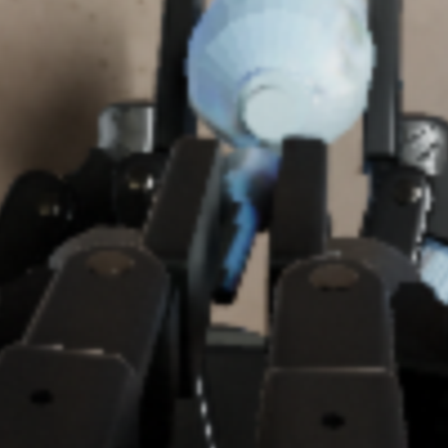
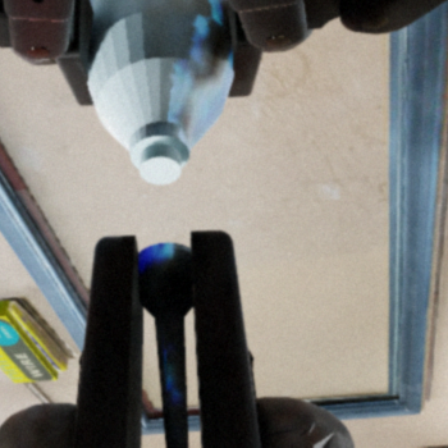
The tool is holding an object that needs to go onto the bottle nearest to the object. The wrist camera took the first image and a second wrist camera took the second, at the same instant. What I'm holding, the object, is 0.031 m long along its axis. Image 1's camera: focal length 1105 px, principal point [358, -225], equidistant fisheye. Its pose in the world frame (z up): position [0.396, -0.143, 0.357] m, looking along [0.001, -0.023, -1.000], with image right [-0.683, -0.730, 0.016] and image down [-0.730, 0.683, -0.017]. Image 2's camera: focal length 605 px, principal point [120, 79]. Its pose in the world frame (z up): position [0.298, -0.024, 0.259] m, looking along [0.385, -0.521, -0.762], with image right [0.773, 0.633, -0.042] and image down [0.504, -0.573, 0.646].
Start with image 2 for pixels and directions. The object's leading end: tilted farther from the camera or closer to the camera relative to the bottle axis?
farther

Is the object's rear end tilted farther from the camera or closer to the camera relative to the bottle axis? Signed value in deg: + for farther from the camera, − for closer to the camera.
-6

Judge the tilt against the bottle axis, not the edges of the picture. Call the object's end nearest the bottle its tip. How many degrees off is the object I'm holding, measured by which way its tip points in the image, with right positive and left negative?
-2°

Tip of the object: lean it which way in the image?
Right

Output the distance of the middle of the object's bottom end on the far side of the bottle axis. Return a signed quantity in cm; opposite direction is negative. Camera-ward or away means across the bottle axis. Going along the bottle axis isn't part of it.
-0.4

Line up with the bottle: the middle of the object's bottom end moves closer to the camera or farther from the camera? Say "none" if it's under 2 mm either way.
farther
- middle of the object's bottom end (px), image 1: [252, 185]
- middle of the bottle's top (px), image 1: [270, 114]
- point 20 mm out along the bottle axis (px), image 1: [262, 150]
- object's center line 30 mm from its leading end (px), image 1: [223, 287]
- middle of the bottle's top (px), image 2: [160, 171]
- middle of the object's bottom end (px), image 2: [166, 267]
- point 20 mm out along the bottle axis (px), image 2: [161, 252]
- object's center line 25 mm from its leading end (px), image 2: [176, 410]
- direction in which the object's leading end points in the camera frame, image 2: [0.01, -0.56, 0.83]
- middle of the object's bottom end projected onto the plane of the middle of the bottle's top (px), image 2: [164, 159]
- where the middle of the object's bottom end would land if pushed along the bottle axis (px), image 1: [263, 134]

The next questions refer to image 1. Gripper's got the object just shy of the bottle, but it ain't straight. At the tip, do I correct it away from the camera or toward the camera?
Away

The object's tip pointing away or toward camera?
toward
